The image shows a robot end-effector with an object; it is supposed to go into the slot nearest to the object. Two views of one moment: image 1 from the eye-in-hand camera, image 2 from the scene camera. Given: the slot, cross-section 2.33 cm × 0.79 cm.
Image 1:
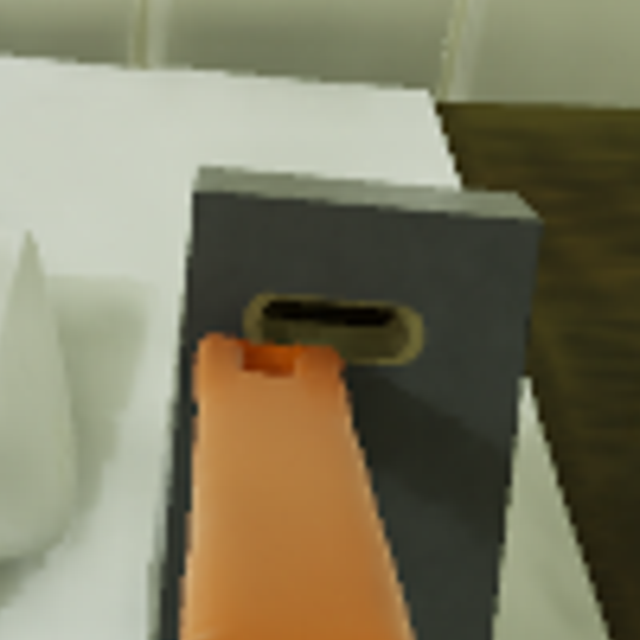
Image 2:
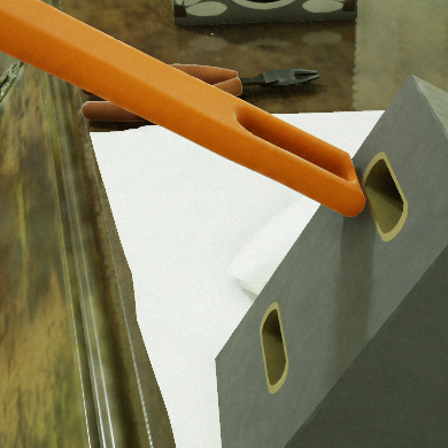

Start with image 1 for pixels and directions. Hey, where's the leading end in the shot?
[269, 359]

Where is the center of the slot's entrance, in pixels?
[334, 329]

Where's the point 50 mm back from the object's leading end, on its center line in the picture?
[273, 424]

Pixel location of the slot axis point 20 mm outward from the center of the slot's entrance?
[339, 353]

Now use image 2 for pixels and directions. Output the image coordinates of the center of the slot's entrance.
[383, 195]

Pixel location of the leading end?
[355, 188]

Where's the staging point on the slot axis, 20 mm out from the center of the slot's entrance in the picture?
[302, 158]

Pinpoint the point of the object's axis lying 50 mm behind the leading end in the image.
[152, 93]

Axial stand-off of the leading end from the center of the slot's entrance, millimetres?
1.6 mm

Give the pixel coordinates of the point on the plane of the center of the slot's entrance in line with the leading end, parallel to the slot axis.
[360, 190]

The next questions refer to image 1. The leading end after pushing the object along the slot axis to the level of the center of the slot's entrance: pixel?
[269, 357]

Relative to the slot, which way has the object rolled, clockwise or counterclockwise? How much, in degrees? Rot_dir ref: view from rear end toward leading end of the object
Clockwise, 1 degree

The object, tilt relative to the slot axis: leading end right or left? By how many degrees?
0 degrees

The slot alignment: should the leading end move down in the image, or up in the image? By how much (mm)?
Up, 4.3 mm

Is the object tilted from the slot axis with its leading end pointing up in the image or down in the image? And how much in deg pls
Down, 1 degree

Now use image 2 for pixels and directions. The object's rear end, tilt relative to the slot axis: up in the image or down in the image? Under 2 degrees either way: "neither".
neither

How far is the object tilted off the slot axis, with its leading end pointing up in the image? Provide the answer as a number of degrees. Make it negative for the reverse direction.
-1
